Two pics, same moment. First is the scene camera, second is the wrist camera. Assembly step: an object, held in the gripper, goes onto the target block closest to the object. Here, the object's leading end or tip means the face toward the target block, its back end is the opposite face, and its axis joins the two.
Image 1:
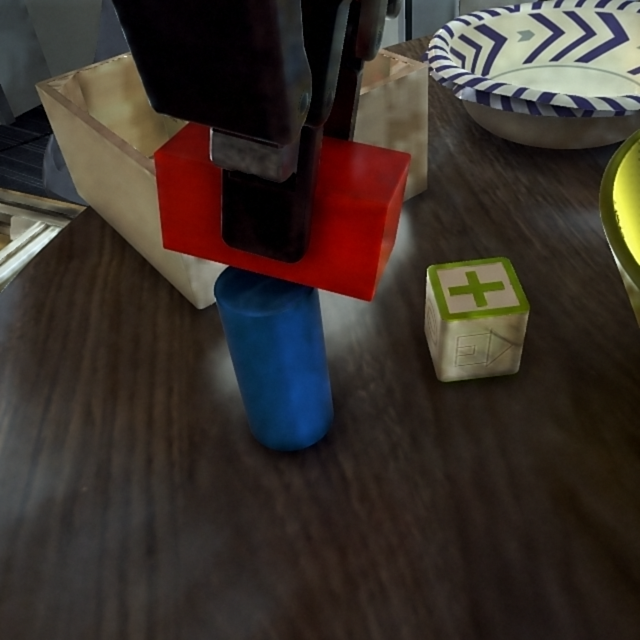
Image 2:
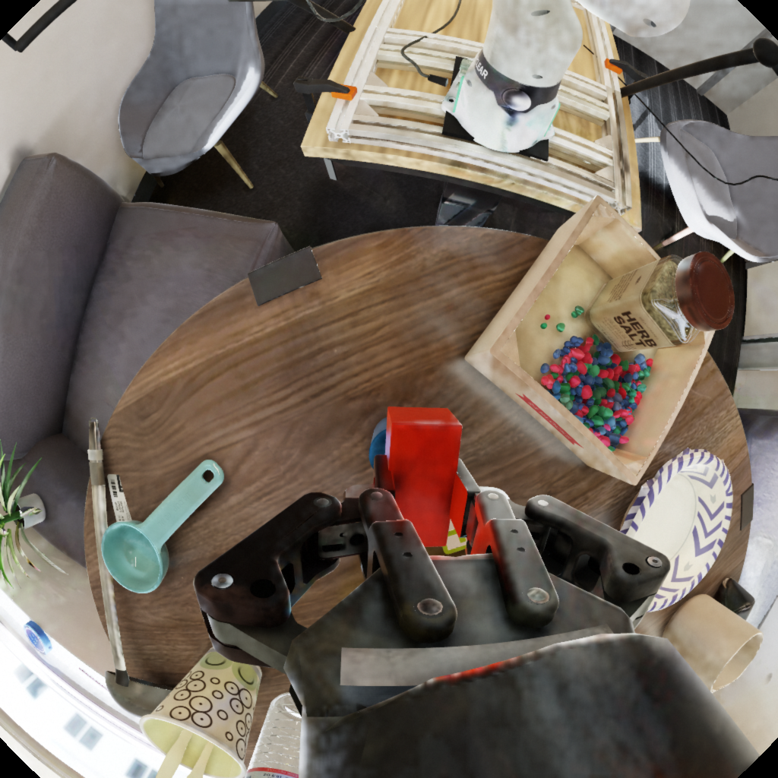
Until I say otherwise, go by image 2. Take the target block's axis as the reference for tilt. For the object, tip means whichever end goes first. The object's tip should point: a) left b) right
b

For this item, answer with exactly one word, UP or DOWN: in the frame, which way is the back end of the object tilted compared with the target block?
DOWN

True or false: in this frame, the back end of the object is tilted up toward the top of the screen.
False

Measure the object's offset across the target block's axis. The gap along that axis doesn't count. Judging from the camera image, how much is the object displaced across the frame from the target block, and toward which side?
8 mm toward the right

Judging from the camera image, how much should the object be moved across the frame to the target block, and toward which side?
8 mm toward the left

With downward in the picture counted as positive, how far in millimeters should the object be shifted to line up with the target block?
-4 mm

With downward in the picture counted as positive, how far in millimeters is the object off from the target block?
+4 mm
